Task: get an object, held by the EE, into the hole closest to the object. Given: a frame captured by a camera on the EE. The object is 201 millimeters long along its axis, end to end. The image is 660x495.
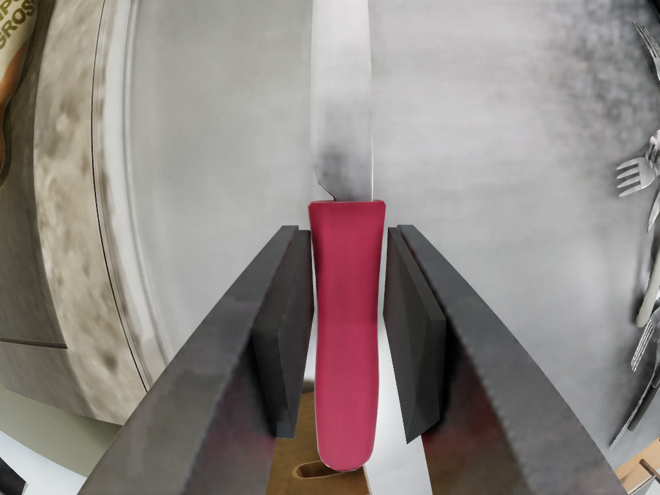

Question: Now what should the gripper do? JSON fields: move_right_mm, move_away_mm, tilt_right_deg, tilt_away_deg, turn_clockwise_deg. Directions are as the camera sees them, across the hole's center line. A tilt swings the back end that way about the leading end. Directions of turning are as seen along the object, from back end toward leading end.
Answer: {"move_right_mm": -9.0, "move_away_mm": 7.2, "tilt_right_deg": -10, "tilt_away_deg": 13, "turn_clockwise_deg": 0}
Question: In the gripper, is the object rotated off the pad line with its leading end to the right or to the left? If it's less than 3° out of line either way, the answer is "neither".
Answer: neither
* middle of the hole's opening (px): (321, 468)
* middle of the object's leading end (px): (345, 467)
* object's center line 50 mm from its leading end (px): (348, 376)
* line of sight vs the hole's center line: 44°
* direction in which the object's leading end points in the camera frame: [0.02, 0.96, 0.28]
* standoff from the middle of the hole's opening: 3 mm
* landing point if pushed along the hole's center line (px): (347, 472)
